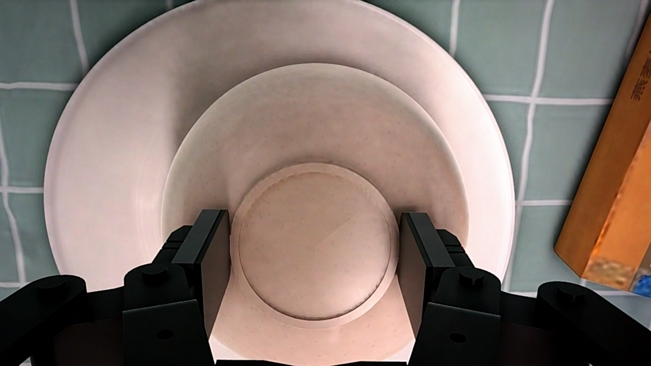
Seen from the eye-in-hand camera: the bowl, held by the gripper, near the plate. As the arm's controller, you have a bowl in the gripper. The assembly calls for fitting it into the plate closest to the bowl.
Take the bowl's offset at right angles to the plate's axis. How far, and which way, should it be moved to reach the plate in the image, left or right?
12.7 mm left
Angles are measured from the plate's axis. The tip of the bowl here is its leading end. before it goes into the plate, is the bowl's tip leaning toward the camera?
no
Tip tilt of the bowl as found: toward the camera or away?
As found, the tip is tilted 12° away from the camera.
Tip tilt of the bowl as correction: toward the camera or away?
As correction, the tip should be tilted 12° toward the camera.
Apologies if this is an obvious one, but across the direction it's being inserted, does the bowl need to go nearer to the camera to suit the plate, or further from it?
further
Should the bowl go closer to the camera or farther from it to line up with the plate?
Farther
